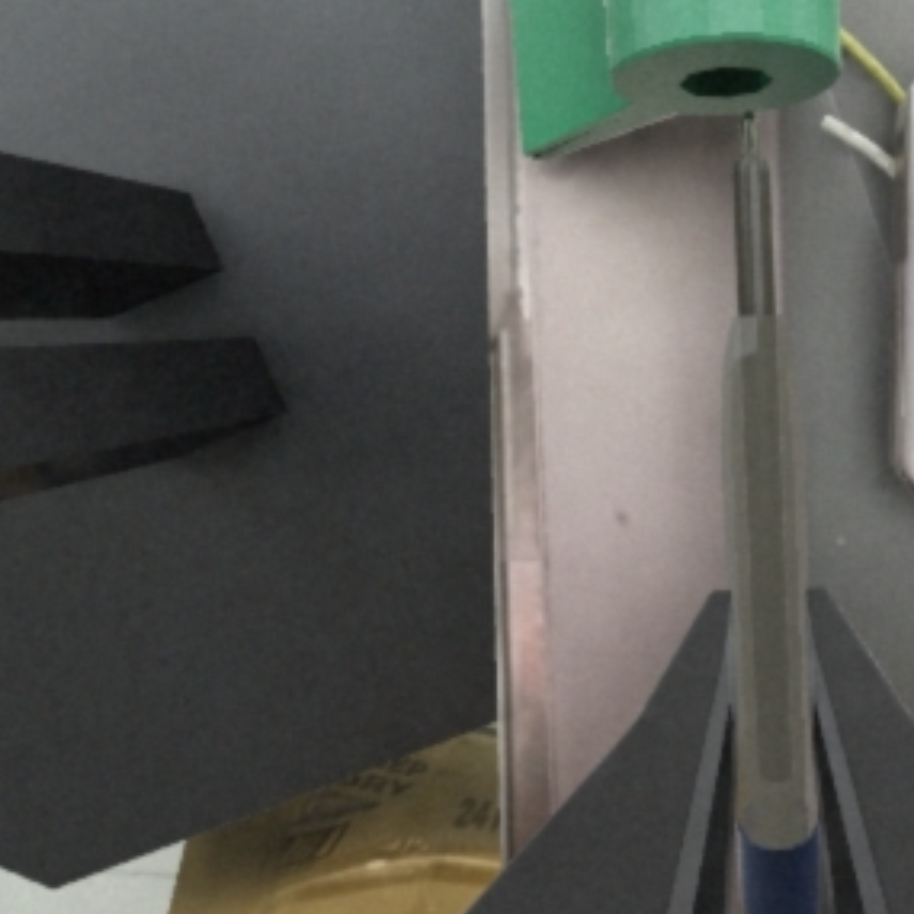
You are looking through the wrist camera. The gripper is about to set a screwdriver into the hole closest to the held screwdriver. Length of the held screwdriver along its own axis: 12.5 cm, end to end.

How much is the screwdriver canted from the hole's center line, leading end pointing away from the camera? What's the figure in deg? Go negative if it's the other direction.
0
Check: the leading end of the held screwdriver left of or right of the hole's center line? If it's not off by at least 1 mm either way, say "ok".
right
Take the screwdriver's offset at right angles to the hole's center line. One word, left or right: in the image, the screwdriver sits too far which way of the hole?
right
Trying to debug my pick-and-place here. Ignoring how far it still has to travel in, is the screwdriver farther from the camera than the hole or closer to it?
Farther
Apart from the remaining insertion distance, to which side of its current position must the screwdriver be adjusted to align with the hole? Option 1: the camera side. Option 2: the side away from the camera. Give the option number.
1
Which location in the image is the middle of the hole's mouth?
(726, 83)
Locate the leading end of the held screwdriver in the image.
(748, 104)
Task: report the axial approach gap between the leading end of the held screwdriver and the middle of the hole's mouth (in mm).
2.1 mm
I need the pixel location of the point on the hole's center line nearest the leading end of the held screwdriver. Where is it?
(726, 98)
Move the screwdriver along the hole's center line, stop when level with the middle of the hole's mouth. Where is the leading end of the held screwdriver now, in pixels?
(747, 89)
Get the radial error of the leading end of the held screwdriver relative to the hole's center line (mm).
4.5 mm
